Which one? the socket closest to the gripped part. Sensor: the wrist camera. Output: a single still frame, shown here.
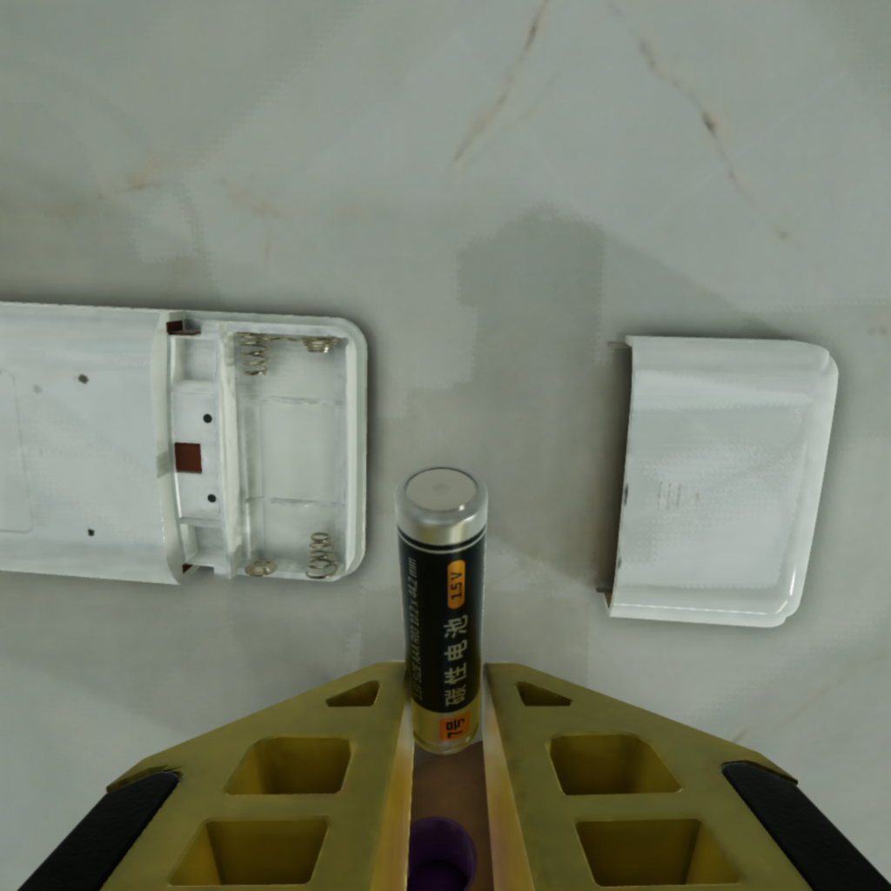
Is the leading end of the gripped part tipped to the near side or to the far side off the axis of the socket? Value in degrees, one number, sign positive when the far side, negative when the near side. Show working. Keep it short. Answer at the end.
If it were straight, the gripped part would be seen about 31° from end-on
It's seen about 32° from end-on
Its tail end leans 32 - 31 = 1° to the far side, so its leading end points to the near side
=> -1
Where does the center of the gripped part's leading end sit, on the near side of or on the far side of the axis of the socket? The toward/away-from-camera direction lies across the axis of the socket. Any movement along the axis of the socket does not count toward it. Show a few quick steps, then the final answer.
Leading end at (444, 727), socket at (435, 860)
Gap along the axis ≈ 24.6 mm
Pushed straight in, it lands at (446, 810)
Its miss has a component of 49.2 px to the far side
Scale that way ≈ 6.51 px/mm
Offset = 49.2 / 6.51 = 7.6 mm
=> Far side
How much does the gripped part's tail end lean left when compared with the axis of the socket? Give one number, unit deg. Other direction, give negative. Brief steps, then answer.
Leading end at (444, 727)
30 mm back along its center line: (442, 583)
If it were straight, that would be at (440, 586)
The difference has a component of 2.2 px right
At about 8.27 px/mm, that's 2.2 / 8.27 = 0.3 mm
Its tail end leans asin(0.3 / 30) = 1° that way, so its leading end points left
=> -1
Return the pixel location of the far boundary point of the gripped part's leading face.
(442, 698)
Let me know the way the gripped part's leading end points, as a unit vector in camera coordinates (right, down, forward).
[0.01, 0.83, 0.56]
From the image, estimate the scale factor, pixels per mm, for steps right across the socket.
6.3
